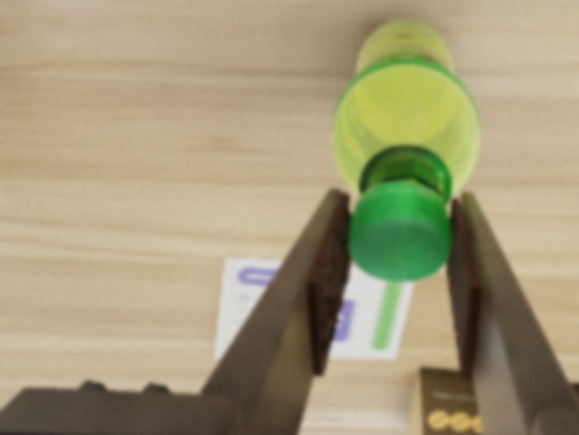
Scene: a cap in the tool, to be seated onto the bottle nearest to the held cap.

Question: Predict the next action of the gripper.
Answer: Swing the cap's rear end 13 deg nearer to the camera, pivoting on its leading end. Move the cap 0.16 cm to the right. Then slide it straight on.
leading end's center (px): [400, 216]
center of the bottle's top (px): [405, 208]
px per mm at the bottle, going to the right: 3.1
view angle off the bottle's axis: 30 deg
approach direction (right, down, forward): [0.02, -0.53, 0.85]
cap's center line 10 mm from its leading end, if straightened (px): [399, 234]
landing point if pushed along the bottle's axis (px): [400, 207]
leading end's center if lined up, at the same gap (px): [405, 217]
